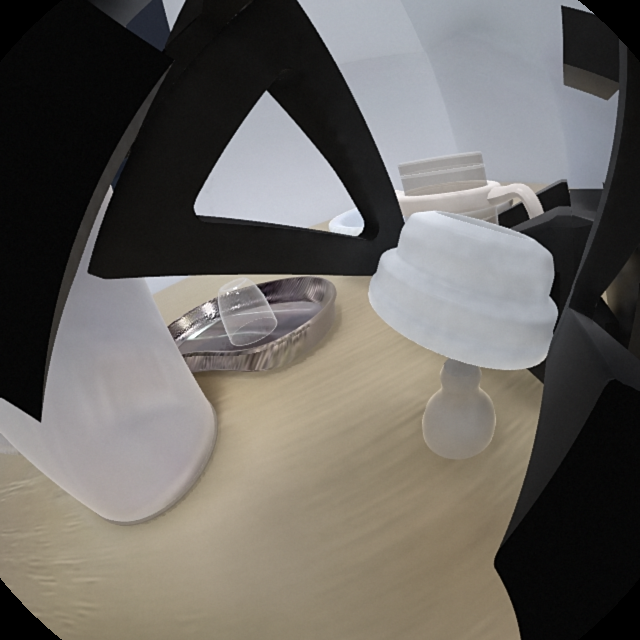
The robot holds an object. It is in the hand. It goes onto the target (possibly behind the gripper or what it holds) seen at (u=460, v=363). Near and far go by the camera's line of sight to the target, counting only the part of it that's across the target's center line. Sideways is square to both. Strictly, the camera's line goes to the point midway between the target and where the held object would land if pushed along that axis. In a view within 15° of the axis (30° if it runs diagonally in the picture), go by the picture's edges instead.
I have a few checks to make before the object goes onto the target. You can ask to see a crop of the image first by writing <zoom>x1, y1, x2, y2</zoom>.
<zoom>310, 170, 600, 460</zoom>
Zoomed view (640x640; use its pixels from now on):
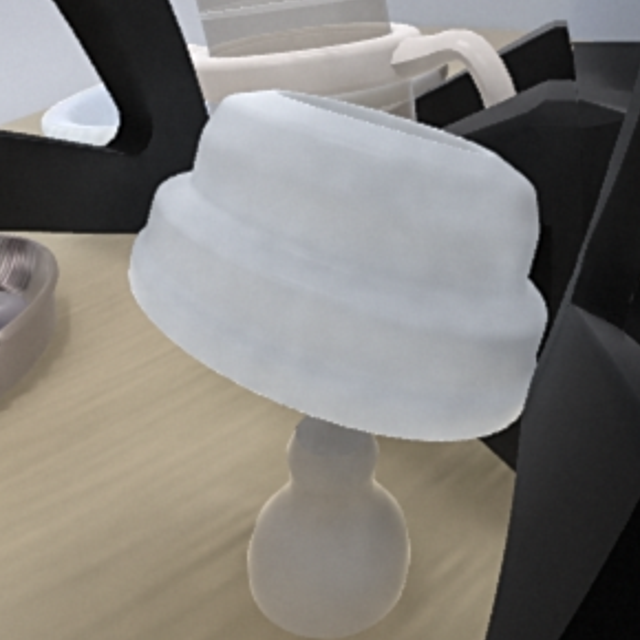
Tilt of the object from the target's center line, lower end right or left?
Left
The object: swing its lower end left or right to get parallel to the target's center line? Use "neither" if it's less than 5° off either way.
Right
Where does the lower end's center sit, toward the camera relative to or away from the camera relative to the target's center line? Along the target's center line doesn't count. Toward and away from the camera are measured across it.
Away
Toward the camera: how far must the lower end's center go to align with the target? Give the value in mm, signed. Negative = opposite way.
6.0
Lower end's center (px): (334, 312)
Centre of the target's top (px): (332, 426)
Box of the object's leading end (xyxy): [127, 233, 524, 445]
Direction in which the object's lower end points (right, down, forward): [-0.08, 0.87, 0.48]
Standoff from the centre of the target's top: 12.8 mm
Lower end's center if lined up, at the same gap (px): (329, 339)
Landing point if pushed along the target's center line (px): (338, 397)
